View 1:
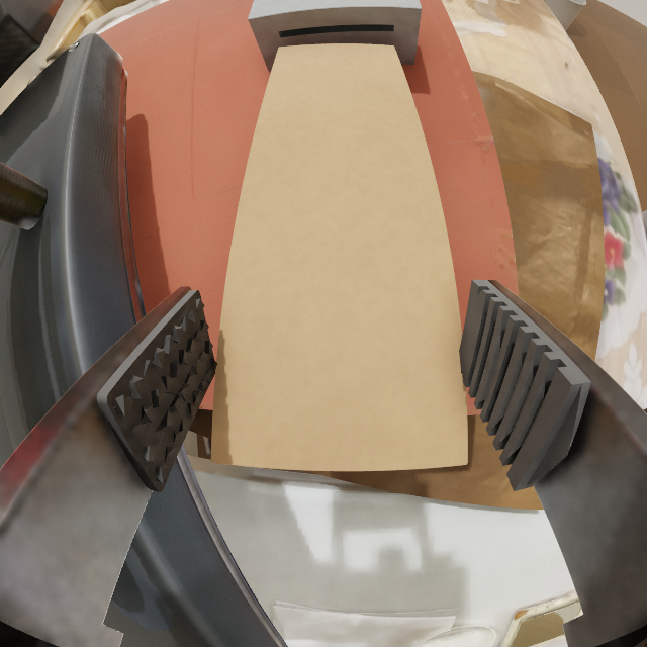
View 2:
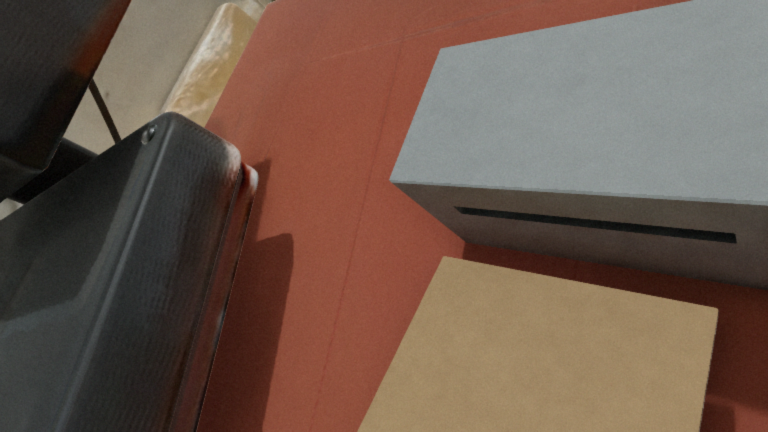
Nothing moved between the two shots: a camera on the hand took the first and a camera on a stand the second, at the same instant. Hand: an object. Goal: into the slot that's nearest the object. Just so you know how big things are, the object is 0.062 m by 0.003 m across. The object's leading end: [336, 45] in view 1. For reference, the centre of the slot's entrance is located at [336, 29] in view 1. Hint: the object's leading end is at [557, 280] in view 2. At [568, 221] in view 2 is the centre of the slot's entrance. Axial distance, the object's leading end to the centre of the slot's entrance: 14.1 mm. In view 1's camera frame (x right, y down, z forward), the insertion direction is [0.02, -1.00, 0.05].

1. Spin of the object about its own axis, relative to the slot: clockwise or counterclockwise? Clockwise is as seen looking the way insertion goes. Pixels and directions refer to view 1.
clockwise
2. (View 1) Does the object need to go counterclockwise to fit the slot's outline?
Yes
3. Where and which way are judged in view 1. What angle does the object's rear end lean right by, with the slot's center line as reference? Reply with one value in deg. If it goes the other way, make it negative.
+1
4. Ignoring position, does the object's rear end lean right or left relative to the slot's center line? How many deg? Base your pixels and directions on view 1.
1° right
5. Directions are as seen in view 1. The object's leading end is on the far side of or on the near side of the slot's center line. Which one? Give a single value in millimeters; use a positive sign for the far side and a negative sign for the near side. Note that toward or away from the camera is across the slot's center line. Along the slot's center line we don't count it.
+2.8
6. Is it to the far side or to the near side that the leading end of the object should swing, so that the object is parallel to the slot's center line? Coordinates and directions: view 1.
near side
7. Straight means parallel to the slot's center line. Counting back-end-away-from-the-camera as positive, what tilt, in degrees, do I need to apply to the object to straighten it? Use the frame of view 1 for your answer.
14 degrees
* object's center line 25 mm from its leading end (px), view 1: [337, 64]
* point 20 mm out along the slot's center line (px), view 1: [336, 48]
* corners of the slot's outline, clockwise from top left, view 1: [278, 31], [394, 25], [393, 31], [280, 37]
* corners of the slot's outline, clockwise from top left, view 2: [452, 206], [735, 233], [736, 243], [461, 213]
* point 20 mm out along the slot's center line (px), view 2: [547, 300]
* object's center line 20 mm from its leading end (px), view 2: [530, 357]
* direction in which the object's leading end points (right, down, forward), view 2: [0.46, -0.78, 0.43]
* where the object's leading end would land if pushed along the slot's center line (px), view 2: [572, 226]
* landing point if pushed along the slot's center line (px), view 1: [336, 32]
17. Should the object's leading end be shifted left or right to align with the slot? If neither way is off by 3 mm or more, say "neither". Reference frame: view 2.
neither
